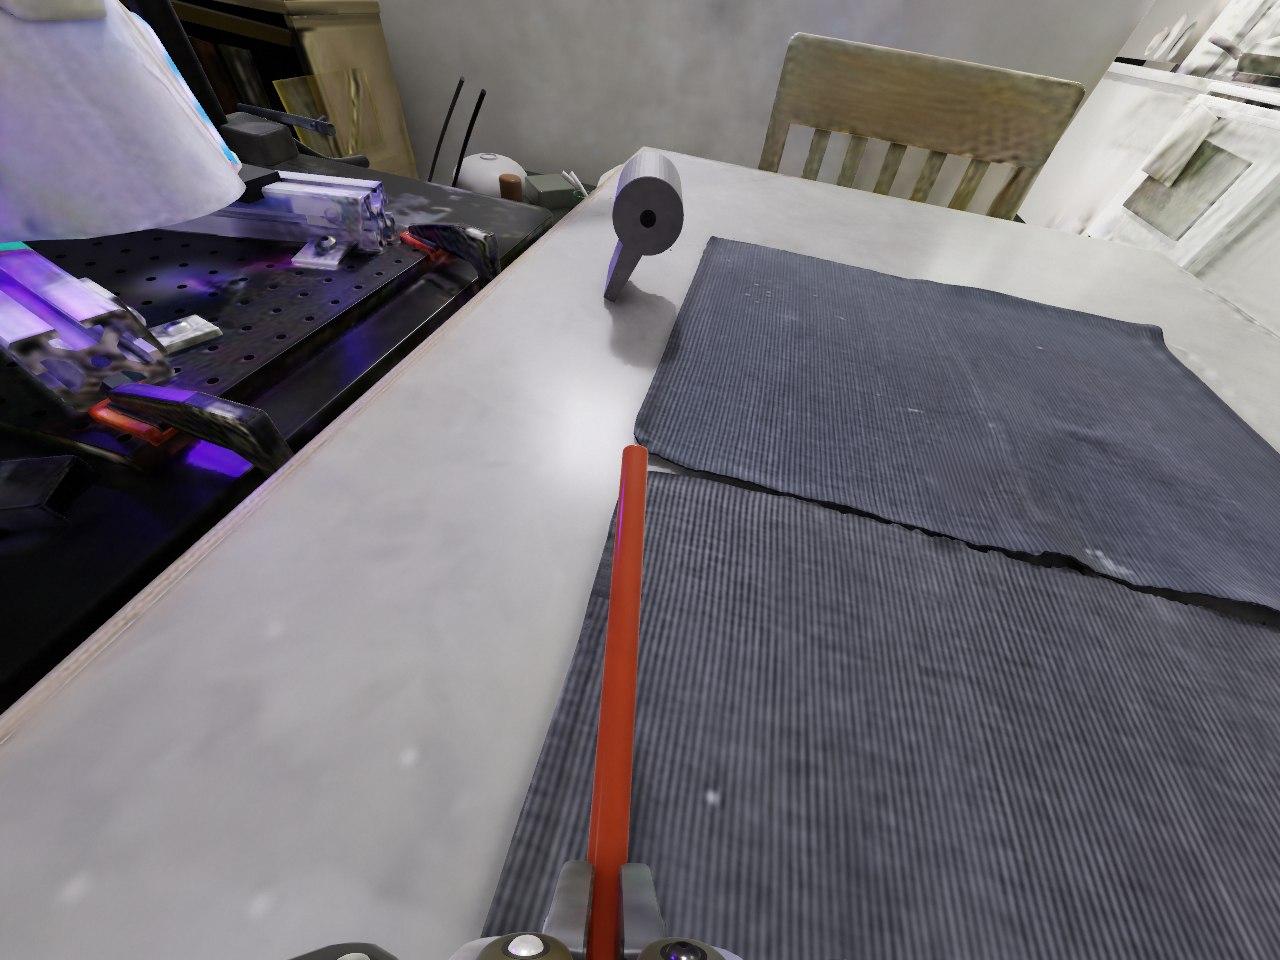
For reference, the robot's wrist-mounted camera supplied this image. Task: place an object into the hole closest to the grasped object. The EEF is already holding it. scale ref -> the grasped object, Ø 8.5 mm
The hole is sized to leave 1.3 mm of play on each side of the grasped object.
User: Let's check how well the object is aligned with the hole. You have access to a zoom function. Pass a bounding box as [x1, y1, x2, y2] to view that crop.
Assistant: [420, 100, 910, 590]
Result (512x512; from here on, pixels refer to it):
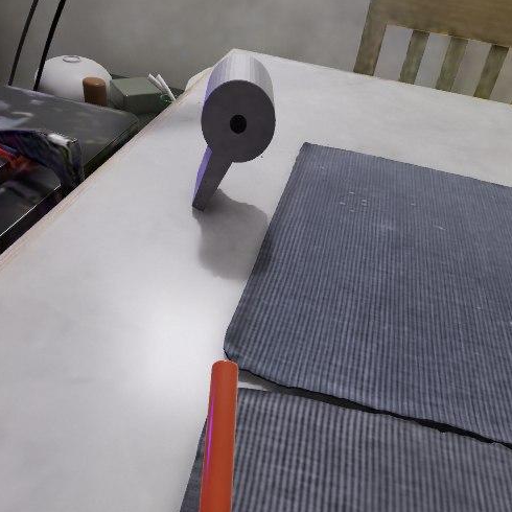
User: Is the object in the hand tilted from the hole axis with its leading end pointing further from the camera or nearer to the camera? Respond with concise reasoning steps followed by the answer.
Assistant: Leading end at (225, 367)
30 mm back along its center line: (219, 455)
If it were straight, that would be at (220, 446)
The difference has a component of 10.8 px further from the camera
At about 2.01 px/mm, that's 10.8 / 2.01 = 5.4 mm
Its back end leans asin(5.4 / 30) = 10° that way, so its leading end points nearer to the camera
So: nearer
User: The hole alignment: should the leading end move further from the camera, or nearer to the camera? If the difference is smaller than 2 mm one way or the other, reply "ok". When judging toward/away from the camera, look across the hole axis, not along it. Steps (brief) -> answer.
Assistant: Leading end at (225, 367), hole at (238, 124)
Gap along the axis ≈ 228.5 mm
Pushed straight in, it lands at (238, 113)
Its miss has a component of 10.9 px nearer to the camera
Scale that way ≈ 1.72 px/mm
Offset = 10.9 / 1.72 = 6.3 mm
So: further
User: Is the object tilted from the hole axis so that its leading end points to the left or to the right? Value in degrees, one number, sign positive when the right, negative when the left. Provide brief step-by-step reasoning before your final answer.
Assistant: Leading end at (225, 367)
30 mm back along its center line: (219, 455)
If it were straight, that would be at (220, 446)
The difference has a component of 1.4 px to the left
At about 3.62 px/mm, that's 1.4 / 3.62 = 0.4 mm
Its back end leans asin(0.4 / 30) = 1° that way, so its leading end points to the right
So: 1
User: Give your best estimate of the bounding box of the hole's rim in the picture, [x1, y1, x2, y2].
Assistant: [229, 114, 246, 133]
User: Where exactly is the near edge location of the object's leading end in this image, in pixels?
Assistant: (225, 359)
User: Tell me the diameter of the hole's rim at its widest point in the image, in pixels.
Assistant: 19 px
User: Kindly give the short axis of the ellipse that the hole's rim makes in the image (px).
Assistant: 17 px
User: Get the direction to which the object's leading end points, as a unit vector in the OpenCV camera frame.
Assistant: [0.05, -0.86, 0.50]
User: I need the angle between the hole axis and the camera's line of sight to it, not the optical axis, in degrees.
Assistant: 18 degrees
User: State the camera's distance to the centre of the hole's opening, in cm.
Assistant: 34.5 cm
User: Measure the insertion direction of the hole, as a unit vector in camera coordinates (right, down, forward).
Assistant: [0.03, -0.76, 0.65]
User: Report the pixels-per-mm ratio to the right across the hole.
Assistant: 1.5
